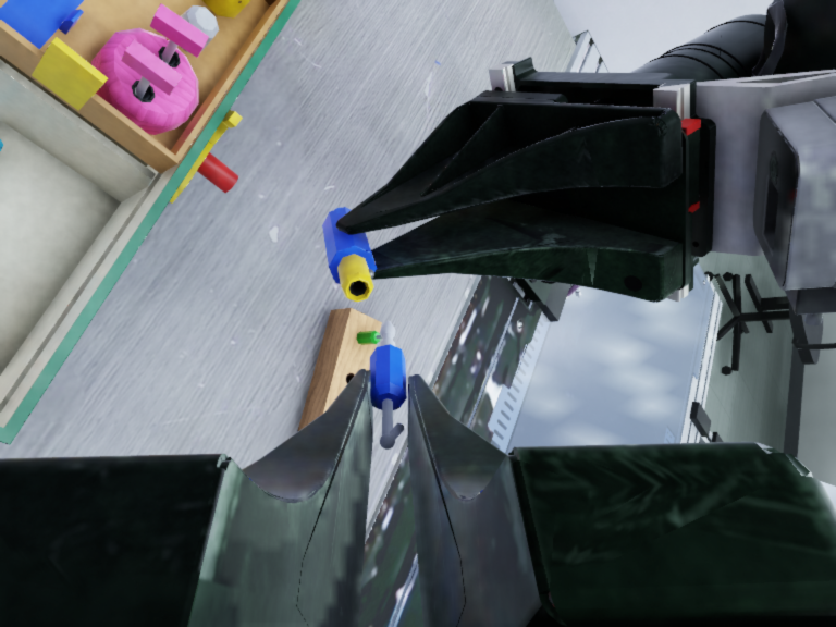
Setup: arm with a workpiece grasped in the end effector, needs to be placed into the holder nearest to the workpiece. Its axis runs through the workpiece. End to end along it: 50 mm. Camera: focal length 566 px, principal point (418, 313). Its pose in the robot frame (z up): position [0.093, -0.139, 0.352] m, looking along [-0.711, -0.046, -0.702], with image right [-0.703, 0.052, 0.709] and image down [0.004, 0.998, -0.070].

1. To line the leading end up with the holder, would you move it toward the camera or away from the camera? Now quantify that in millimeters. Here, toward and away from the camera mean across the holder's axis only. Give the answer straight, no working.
6 mm away
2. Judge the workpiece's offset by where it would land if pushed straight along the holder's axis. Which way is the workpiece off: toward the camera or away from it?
Toward the camera, 6 mm.
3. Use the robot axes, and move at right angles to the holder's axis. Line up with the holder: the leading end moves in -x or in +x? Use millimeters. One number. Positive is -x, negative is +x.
-2
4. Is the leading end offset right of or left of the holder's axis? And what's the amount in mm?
7 mm right
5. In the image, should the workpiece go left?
Yes
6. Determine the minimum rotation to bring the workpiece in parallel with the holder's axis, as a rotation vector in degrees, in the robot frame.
[4, -6, 3]
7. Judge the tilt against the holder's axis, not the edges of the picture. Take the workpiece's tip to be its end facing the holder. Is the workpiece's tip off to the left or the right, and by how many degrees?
The right, 8.1°
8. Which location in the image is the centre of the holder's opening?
(358, 290)
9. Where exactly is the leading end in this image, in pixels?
(387, 322)
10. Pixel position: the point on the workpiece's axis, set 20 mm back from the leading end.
(387, 364)
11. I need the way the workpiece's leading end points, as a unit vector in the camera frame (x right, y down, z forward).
[-0.04, -0.56, 0.83]
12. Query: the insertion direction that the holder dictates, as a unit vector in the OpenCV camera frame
[-0.18, -0.53, 0.83]
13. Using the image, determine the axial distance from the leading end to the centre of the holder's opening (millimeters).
33
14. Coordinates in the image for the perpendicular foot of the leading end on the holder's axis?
(368, 343)
